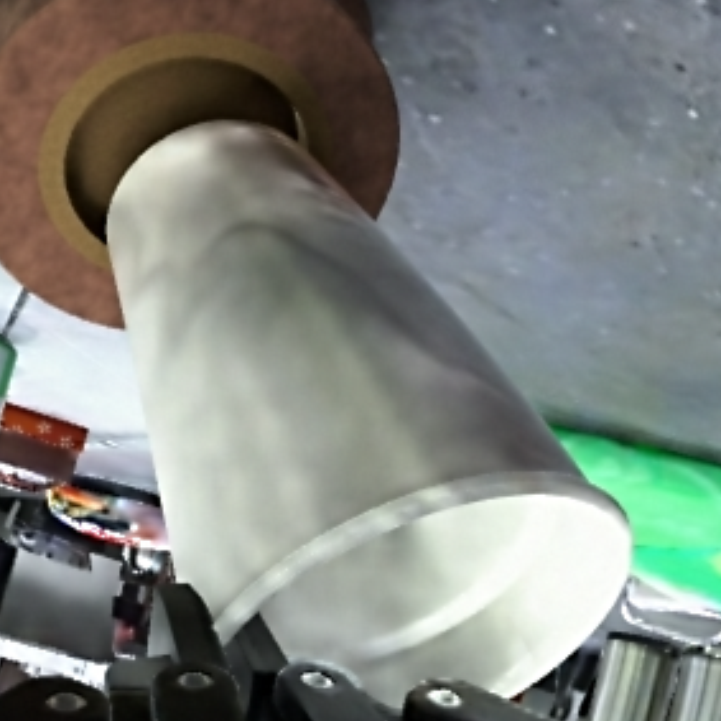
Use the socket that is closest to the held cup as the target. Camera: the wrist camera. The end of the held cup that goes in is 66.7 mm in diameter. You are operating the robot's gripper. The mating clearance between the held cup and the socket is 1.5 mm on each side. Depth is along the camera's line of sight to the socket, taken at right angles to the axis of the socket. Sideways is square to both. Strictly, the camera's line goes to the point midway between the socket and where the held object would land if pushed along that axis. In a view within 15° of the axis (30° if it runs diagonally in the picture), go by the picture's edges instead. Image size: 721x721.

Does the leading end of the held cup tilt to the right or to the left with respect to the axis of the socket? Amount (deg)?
5° left

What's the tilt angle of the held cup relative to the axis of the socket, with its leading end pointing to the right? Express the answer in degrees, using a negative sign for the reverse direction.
-5

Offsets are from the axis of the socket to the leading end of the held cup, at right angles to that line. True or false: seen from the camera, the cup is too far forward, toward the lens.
False

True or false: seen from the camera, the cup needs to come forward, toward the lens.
True

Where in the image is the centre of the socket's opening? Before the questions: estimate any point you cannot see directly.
[188, 168]

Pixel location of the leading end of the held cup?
[215, 216]

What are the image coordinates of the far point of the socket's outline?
[221, 258]

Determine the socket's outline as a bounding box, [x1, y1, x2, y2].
[64, 57, 308, 265]

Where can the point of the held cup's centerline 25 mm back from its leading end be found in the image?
[242, 264]

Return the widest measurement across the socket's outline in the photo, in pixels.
246

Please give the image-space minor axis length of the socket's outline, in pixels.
205

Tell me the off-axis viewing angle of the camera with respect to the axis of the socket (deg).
32

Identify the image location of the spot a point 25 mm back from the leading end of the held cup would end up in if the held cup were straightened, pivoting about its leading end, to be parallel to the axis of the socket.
[234, 267]

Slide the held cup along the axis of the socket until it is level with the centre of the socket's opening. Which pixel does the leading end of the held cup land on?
[213, 210]

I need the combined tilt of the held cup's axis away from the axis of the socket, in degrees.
5
